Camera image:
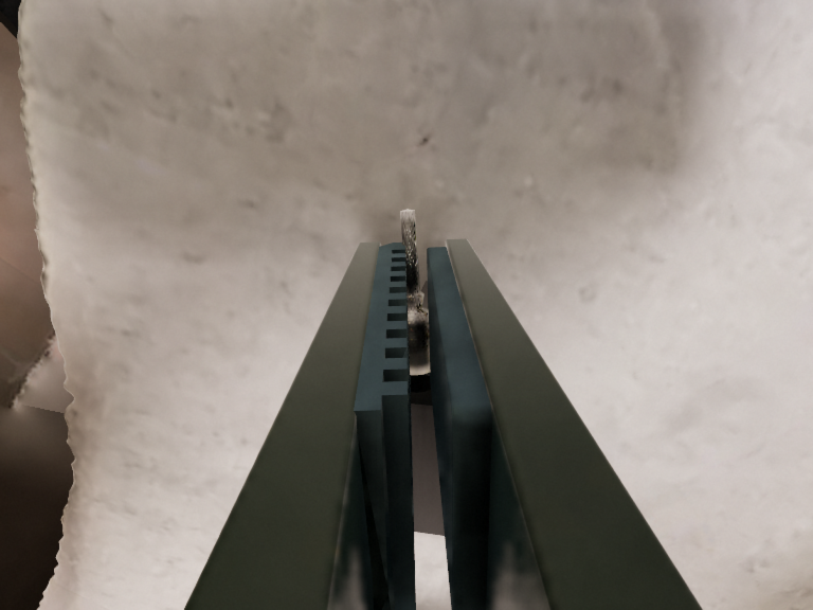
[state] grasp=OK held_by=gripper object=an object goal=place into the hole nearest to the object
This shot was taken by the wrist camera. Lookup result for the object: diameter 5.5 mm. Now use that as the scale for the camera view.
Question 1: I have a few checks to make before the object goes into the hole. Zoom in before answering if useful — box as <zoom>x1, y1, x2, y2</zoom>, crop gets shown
<zoom>250, 160, 570, 480</zoom>
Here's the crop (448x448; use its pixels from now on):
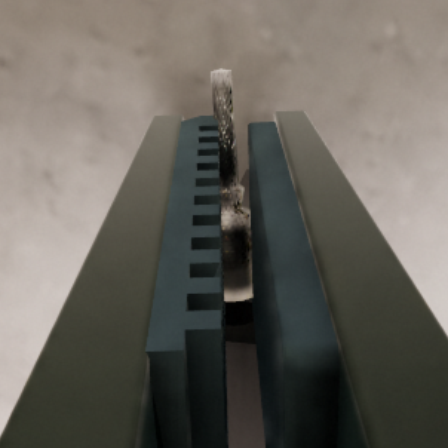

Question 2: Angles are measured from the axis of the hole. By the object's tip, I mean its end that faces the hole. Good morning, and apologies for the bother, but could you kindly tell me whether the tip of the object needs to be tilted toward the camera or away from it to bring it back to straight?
Away

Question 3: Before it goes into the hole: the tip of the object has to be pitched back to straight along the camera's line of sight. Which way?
Away from the lens

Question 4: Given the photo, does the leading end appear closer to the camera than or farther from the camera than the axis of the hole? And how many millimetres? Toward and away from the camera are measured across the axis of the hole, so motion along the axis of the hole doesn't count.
Closer, 2.9 mm

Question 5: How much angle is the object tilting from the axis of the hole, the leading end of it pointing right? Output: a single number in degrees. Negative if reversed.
3

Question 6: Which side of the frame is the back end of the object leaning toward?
Left

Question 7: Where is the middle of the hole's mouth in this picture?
[234, 312]

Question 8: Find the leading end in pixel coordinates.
[234, 297]

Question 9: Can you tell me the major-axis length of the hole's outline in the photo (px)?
52 px

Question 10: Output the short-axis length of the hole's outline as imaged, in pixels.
26 px

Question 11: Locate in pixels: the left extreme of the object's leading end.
[211, 299]

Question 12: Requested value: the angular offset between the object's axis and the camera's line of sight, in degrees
66 degrees

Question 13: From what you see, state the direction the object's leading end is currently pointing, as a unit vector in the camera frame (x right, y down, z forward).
[0.06, 0.96, 0.28]

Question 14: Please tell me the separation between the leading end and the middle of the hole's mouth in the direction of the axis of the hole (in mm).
3.6 mm

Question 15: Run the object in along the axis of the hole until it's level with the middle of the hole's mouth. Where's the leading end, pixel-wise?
[234, 324]
